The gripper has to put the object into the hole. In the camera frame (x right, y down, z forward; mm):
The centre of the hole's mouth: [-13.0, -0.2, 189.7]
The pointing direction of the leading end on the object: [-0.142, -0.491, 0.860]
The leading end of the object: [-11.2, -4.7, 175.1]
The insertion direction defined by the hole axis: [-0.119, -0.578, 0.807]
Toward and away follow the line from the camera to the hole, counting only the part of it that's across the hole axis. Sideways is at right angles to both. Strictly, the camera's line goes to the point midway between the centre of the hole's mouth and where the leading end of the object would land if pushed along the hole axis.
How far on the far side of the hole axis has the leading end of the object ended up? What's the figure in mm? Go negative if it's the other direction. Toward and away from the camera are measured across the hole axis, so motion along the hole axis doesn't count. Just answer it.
-12
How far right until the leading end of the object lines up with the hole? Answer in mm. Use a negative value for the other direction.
-1
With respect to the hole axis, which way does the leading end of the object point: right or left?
Left
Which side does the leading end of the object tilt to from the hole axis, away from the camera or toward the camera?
Away
